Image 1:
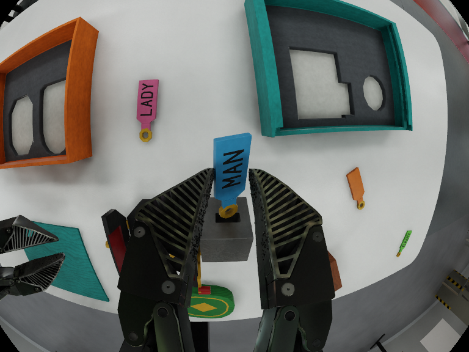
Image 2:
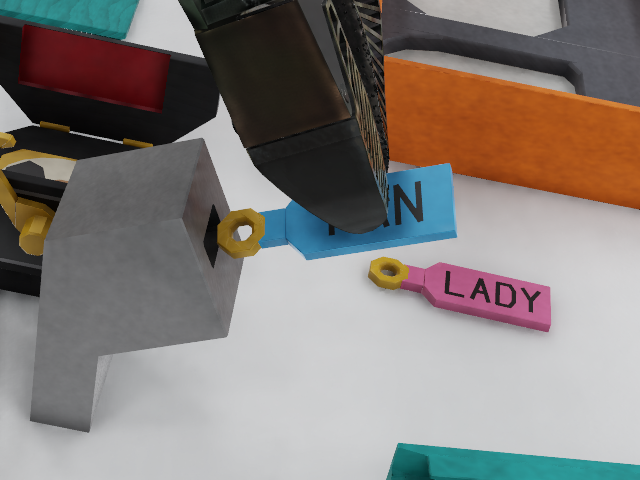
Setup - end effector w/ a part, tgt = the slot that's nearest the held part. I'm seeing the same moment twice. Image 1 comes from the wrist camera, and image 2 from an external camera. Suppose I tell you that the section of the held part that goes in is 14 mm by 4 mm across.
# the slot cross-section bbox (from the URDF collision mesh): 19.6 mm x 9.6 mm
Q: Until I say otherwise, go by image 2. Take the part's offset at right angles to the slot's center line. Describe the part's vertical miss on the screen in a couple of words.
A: Too far down
